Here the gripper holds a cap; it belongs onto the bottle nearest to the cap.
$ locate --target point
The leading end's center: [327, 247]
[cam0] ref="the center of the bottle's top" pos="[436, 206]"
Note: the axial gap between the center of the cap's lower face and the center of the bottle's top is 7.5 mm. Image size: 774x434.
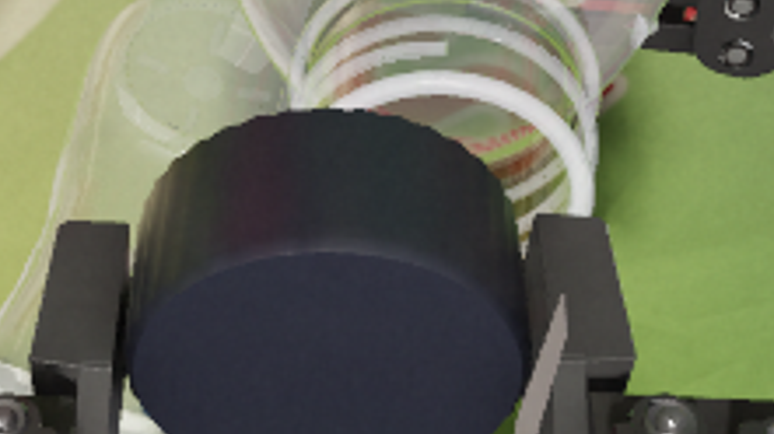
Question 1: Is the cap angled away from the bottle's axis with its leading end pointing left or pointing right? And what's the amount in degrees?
Left, 5°
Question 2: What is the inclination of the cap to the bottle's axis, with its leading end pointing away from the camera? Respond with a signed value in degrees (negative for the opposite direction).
-6
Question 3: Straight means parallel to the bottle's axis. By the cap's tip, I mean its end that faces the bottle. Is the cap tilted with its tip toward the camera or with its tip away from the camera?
It's tilted 6° with its tip toward the camera.
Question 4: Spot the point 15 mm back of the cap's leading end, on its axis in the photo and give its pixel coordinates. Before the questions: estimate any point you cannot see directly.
[326, 359]
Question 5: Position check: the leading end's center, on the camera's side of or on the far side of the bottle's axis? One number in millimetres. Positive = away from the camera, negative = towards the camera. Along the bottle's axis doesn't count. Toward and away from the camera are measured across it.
0.8
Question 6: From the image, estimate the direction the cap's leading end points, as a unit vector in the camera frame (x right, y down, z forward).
[0.02, -0.76, 0.65]
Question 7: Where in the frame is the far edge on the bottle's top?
[422, 315]
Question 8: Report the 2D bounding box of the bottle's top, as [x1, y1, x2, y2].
[284, 80, 592, 315]
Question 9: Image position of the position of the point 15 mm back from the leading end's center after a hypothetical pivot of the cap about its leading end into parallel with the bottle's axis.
[313, 348]
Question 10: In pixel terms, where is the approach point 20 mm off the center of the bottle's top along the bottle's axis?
[429, 336]
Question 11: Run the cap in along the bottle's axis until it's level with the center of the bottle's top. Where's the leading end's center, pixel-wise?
[333, 202]
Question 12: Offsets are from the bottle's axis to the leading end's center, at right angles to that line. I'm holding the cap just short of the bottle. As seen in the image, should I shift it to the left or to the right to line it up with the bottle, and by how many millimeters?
To the right, 11.3 mm
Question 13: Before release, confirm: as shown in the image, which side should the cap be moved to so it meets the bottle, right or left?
Right
